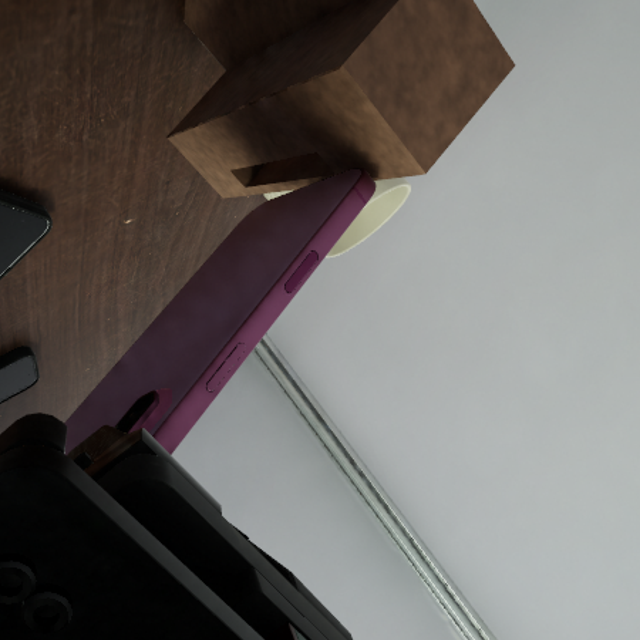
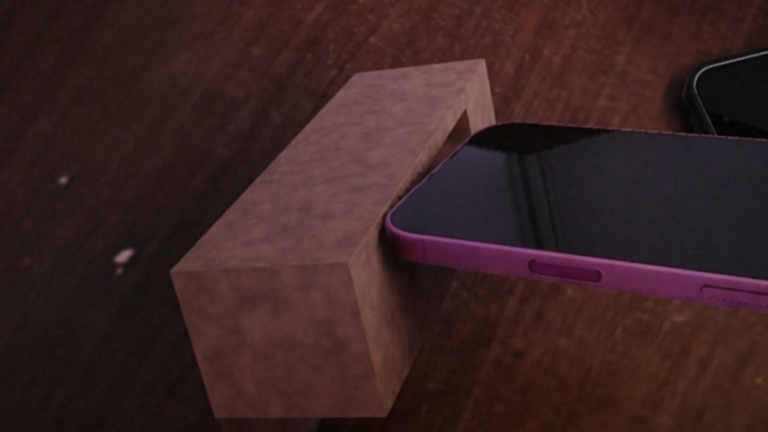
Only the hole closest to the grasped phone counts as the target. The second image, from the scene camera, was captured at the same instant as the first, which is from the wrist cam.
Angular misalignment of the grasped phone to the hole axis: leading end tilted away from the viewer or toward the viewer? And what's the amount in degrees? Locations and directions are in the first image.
14° away

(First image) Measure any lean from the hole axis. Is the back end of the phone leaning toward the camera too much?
Yes

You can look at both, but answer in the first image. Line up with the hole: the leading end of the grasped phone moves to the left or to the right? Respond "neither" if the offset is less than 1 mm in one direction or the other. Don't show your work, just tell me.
left

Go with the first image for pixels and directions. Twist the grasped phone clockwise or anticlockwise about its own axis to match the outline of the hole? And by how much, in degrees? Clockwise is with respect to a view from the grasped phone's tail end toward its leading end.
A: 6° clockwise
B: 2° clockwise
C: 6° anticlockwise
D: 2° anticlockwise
B

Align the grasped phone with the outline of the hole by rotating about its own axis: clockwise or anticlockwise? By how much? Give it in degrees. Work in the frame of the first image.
2° clockwise

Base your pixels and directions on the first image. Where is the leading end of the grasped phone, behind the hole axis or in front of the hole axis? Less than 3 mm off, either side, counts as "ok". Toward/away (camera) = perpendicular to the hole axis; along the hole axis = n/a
in front

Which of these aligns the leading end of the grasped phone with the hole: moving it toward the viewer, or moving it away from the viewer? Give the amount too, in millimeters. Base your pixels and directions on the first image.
23 mm away

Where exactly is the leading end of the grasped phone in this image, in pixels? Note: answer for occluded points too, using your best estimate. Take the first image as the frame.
(313, 191)

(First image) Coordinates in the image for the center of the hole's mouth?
(276, 172)

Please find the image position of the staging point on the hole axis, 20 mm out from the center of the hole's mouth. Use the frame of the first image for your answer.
(246, 206)

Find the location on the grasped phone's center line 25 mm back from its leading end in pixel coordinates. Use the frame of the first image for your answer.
(278, 234)

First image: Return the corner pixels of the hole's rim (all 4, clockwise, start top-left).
(229, 170), (317, 152), (335, 174), (245, 187)

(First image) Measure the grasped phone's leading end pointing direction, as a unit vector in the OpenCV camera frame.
[0.61, -0.71, 0.36]

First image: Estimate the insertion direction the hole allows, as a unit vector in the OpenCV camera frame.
[0.65, -0.75, 0.12]

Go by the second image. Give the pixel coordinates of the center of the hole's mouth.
(441, 169)

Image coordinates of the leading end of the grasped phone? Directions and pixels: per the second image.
(433, 181)

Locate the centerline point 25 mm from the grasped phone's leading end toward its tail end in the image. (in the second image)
(517, 190)

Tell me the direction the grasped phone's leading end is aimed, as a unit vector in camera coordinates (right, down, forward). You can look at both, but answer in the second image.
[-0.86, -0.11, 0.50]

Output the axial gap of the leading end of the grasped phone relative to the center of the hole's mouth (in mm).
6

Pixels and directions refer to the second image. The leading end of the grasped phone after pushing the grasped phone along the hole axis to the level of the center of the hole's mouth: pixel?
(412, 183)

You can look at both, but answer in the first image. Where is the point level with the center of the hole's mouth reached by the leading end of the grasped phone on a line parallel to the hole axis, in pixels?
(323, 180)

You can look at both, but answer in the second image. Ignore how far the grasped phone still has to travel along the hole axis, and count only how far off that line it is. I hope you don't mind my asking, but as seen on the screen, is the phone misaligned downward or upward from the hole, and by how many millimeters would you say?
Downward, 3 mm

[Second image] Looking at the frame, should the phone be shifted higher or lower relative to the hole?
Higher

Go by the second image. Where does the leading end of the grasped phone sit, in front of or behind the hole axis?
in front

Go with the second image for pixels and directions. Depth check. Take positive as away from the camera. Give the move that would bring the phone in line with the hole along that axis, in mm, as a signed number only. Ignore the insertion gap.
+28
